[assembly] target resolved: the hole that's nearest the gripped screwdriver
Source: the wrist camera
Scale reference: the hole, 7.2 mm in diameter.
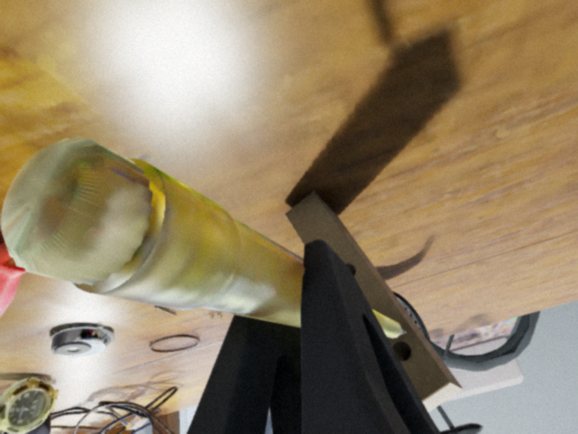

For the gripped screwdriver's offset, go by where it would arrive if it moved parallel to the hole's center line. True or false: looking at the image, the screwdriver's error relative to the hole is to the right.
True

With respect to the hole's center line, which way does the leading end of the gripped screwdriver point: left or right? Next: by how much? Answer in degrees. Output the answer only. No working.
left, 1.0°

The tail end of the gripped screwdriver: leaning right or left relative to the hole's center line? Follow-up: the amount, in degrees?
right, 1.0°

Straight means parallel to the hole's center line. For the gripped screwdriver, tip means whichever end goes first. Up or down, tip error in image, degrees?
Up 5.3°

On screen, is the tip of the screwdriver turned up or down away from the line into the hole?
up

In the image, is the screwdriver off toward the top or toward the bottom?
Top

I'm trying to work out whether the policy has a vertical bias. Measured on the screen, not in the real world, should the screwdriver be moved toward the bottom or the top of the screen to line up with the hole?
Bottom
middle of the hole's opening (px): [401, 351]
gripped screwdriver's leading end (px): [402, 333]
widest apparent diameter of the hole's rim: 20 px
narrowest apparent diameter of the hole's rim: 19 px
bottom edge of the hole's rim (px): [402, 361]
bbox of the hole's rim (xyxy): [391, 341, 410, 361]
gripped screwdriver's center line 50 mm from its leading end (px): [362, 318]
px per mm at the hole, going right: 2.7
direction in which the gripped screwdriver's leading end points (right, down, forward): [0.45, 0.31, 0.84]
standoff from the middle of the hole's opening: 1.4 mm
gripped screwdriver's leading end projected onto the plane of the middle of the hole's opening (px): [403, 333]
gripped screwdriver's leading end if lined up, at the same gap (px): [400, 350]
